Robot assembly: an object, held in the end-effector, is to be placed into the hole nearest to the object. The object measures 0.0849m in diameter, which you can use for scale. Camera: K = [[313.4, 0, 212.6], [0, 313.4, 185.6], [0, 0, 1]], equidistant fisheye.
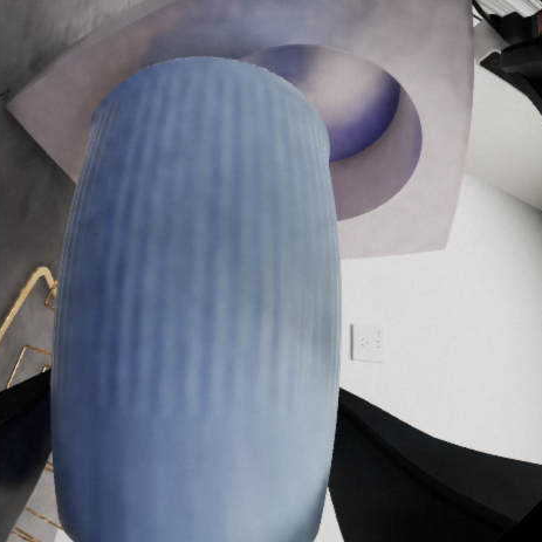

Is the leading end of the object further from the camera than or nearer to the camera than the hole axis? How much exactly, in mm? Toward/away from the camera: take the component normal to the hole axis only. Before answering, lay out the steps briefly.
Leading end at [206, 166], hole at [305, 155]
Gap along the axis ≈ 11.1 mm
Pushed straight in, it lands at [214, 145]
Its miss has a component of 7.6 px further from the camera
Scale that way ≈ 1.99 px/mm
Offset = 7.6 / 1.99 = 3.8 mm
Answer: Further, 3.8 mm

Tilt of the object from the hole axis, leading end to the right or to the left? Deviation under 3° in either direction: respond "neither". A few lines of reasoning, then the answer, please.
Leading end at [206, 166]
50 mm back along its center line: [198, 308]
If it were straight, that would be at [160, 303]
The difference has a component of 38.4 px to the right
At about 3.78 px/mm, that's 38.4 / 3.78 = 10.2 mm
Its tail end leans asin(10.2 / 50) = 12° that way, so its leading end points to the left
Answer: Left

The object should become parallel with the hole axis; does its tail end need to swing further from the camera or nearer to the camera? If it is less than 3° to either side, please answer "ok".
ok

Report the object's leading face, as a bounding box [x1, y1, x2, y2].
[87, 55, 328, 230]

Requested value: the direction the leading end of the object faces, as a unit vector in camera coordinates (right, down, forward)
[0.03, -0.77, 0.64]

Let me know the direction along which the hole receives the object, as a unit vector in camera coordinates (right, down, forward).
[0.23, -0.76, 0.61]

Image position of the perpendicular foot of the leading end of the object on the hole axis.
[303, 178]
